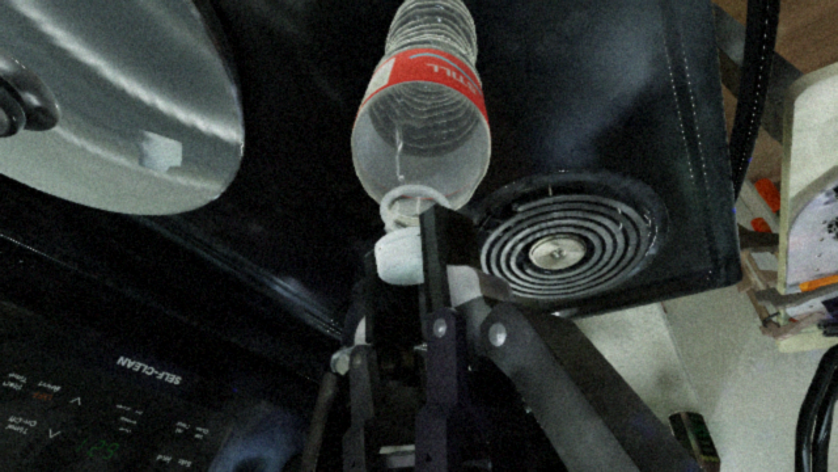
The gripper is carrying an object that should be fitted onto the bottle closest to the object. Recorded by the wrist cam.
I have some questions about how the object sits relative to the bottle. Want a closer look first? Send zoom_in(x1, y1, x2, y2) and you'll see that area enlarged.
zoom_in(360, 180, 500, 320)
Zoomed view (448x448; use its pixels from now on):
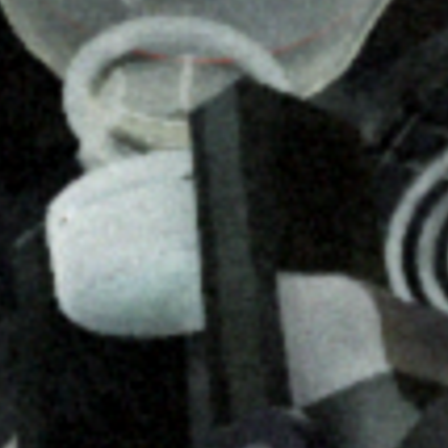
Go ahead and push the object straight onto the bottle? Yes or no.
No. Swing the object's back end 12.9° left and 12.7° toward the camera, pivoting on its leading end. Then guide it straight on.
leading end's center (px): (164, 205)
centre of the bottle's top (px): (174, 169)
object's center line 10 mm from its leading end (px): (175, 284)
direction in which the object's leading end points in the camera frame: [-0.13, -0.88, 0.45]
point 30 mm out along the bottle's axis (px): (150, 386)
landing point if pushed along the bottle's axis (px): (168, 172)
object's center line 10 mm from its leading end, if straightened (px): (156, 274)
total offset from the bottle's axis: 1 mm
